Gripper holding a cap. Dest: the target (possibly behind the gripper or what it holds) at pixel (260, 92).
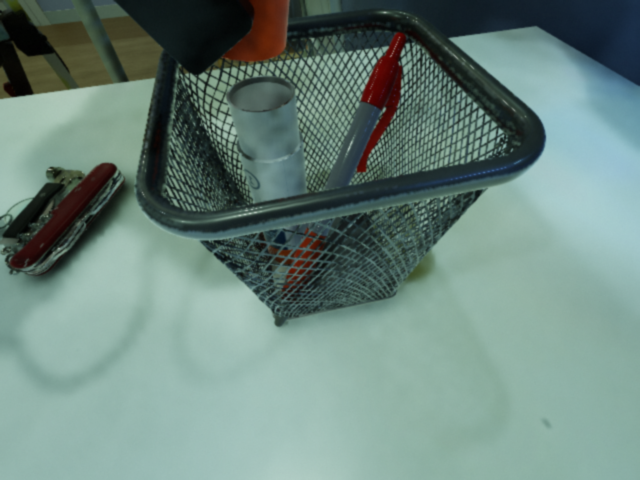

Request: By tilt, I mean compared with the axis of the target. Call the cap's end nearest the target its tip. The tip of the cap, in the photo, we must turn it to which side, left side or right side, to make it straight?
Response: right

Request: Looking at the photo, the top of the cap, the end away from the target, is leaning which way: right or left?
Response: right

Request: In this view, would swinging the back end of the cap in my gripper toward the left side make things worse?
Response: No

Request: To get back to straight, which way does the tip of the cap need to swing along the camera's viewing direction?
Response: Toward the camera

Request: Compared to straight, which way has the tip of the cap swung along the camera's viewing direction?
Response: Away from the camera

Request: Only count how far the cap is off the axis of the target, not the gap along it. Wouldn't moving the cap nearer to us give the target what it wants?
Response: No

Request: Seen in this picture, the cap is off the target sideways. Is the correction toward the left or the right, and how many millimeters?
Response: Toward the right, 3.2 mm
